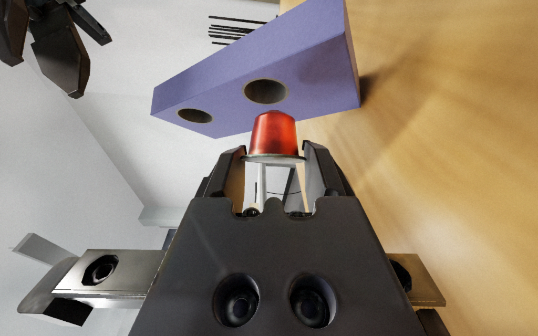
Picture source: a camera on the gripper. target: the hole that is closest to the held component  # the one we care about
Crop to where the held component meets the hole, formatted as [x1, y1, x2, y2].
[170, 10, 360, 200]
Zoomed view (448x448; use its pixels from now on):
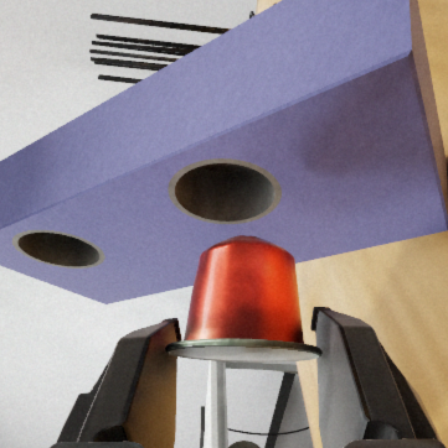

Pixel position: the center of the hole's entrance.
[224, 195]

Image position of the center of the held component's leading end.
[246, 244]

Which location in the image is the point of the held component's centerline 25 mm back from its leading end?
[243, 345]

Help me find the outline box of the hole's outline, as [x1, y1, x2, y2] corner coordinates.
[174, 163, 274, 221]

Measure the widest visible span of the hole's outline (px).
100 px

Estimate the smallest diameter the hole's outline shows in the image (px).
58 px

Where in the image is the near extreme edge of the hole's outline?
[224, 163]

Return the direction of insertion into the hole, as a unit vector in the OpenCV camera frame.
[0.02, -0.99, 0.16]

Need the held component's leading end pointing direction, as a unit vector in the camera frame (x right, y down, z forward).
[0.03, -1.00, 0.06]

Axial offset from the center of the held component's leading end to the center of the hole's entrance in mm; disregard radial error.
19.6 mm

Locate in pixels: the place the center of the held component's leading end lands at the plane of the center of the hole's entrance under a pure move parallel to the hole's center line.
[247, 171]

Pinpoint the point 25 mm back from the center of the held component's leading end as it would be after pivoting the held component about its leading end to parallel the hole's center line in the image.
[244, 343]

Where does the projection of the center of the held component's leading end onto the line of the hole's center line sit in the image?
[223, 262]

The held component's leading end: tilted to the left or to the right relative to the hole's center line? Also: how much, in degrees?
Right, 0.4°

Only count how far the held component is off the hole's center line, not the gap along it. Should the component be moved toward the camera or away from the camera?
away from the camera

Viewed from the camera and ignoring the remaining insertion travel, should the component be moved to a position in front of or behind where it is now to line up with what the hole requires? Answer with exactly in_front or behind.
behind

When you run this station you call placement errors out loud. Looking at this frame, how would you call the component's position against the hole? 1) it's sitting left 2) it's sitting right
2

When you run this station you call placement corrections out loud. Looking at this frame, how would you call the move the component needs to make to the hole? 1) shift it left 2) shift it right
1

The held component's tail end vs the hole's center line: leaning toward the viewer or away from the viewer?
Away
